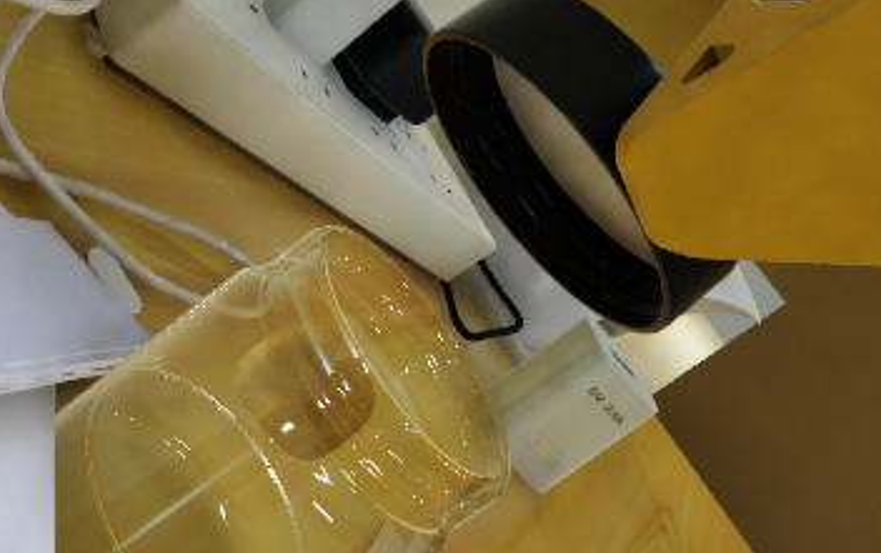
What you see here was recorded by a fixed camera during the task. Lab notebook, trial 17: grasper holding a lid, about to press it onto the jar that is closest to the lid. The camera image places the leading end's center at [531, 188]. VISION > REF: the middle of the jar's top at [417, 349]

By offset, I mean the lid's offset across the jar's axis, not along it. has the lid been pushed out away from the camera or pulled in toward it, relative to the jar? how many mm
pulled in toward the camera, 4 mm
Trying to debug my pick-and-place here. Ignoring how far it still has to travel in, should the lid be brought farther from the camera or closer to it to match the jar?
Farther
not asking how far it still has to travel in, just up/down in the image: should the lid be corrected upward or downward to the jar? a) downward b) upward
a
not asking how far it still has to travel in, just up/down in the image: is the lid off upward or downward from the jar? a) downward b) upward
b
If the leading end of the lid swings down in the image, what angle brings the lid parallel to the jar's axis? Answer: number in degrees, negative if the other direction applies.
-1
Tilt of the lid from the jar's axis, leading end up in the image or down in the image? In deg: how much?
Down, 1°
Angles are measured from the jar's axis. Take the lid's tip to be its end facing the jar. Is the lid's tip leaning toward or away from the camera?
It's leaning toward the camera.
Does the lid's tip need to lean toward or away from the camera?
It needs to lean away from the camera.
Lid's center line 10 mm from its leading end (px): [586, 146]
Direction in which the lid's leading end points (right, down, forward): [-0.79, 0.56, -0.23]
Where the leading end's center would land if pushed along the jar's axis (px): [375, 305]
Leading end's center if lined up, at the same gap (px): [572, 235]
